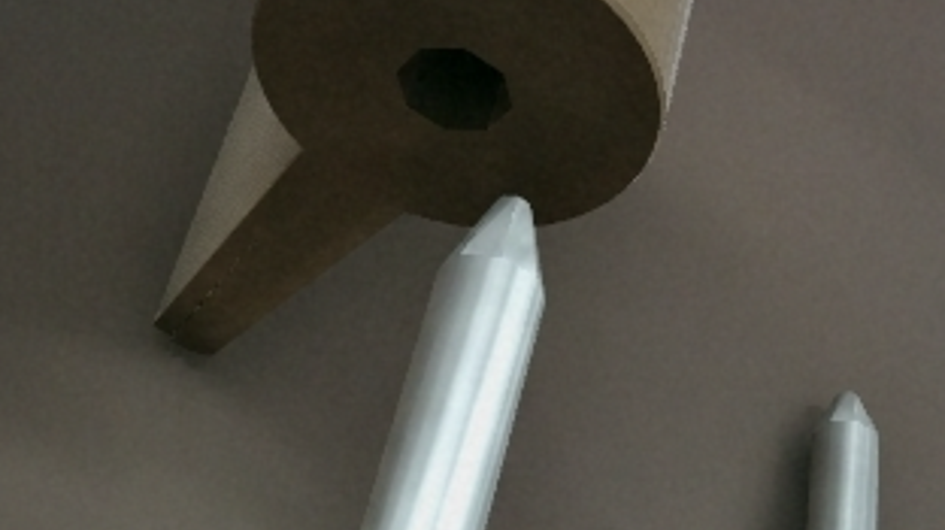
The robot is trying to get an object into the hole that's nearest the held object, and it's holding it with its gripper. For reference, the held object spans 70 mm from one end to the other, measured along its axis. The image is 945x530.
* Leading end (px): [514, 203]
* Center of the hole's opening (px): [454, 89]
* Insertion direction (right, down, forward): [0.21, -0.81, 0.55]
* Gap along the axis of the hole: 8.4 mm
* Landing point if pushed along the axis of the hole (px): [538, 116]
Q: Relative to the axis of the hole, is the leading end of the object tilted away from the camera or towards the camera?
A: Towards
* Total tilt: 6°
